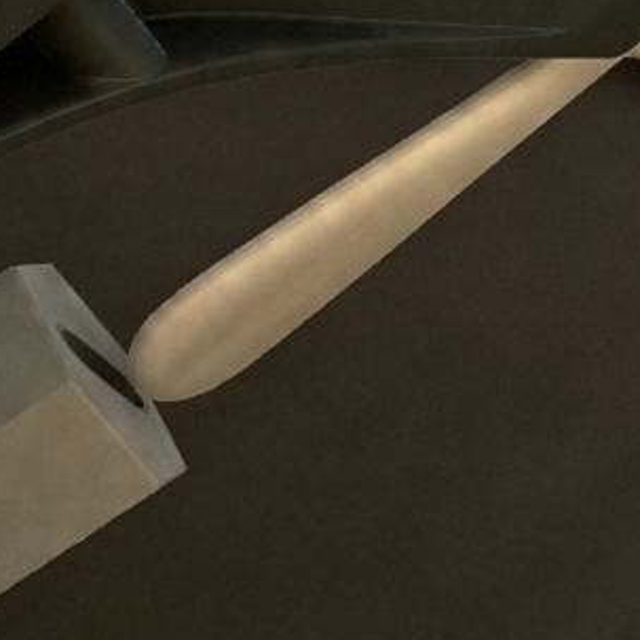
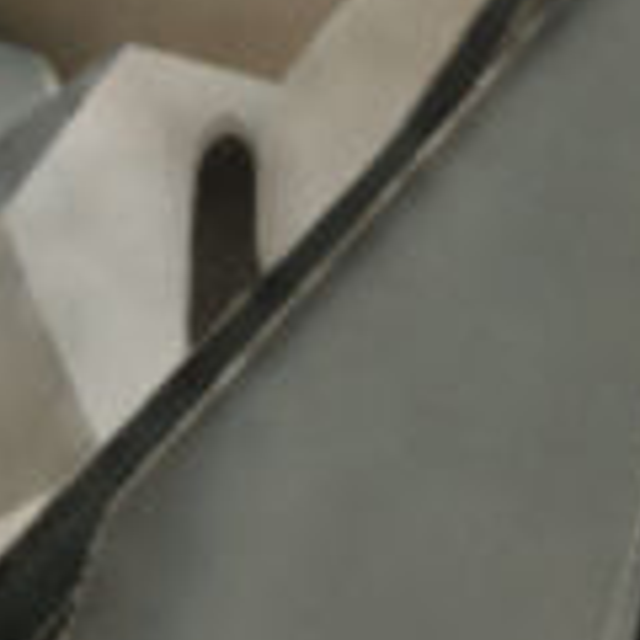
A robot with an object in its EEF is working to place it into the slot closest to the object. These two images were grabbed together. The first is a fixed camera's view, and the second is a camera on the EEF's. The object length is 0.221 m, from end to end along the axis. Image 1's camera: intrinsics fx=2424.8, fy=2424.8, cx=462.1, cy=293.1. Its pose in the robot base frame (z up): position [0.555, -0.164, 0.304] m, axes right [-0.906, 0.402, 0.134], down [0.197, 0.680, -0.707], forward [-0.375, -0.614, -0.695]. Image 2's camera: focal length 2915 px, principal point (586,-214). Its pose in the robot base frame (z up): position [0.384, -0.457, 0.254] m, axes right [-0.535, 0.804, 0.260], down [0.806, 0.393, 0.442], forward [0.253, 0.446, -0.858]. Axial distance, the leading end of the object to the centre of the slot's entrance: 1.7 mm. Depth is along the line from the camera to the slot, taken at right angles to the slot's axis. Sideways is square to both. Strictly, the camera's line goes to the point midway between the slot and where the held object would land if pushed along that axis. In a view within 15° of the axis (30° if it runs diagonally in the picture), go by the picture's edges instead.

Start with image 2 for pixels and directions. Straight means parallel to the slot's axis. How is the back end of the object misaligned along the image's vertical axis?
Tilted up

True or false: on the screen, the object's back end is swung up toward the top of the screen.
True

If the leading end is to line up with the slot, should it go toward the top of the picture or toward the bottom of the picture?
Down

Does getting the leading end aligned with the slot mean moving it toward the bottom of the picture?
Yes

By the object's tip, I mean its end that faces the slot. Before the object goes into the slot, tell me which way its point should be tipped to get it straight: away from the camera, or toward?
Toward

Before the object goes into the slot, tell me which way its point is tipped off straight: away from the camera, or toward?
Away

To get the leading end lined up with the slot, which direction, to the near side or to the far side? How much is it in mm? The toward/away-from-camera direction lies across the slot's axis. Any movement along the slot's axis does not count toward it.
Near side, 4.3 mm

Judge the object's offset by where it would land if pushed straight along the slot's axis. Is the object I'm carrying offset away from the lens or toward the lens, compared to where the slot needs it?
It's offset away from the lens.
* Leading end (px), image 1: (135,387)
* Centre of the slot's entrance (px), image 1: (104,369)
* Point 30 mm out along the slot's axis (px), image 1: (297,240)
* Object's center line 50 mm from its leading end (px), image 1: (446,158)
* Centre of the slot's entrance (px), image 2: (227,267)
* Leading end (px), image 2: (269,222)
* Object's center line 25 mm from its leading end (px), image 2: (418,67)
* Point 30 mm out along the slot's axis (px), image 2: (450,125)
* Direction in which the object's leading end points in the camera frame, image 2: [-0.49, 0.54, 0.69]
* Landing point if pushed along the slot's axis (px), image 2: (258,230)
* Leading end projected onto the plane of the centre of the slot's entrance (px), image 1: (124,394)

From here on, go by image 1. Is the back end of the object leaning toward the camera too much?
No

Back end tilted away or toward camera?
away
